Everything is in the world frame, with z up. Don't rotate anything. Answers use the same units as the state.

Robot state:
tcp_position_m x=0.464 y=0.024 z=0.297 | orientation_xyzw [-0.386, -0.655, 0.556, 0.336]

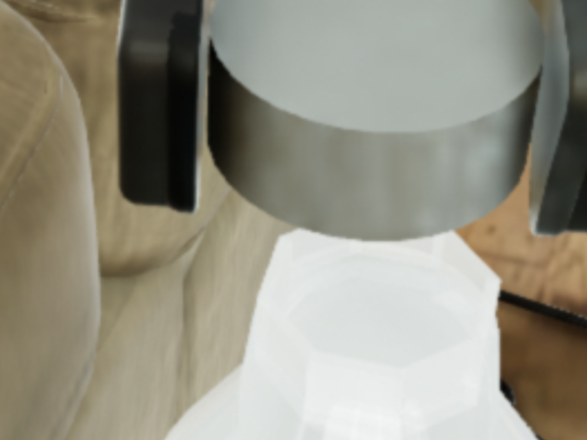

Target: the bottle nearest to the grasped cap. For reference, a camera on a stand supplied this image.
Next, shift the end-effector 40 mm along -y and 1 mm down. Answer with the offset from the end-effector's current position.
x=0.000 y=-0.040 z=-0.001
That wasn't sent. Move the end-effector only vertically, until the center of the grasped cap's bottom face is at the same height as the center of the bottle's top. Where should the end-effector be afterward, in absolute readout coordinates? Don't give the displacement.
x=0.464 y=0.024 z=0.276
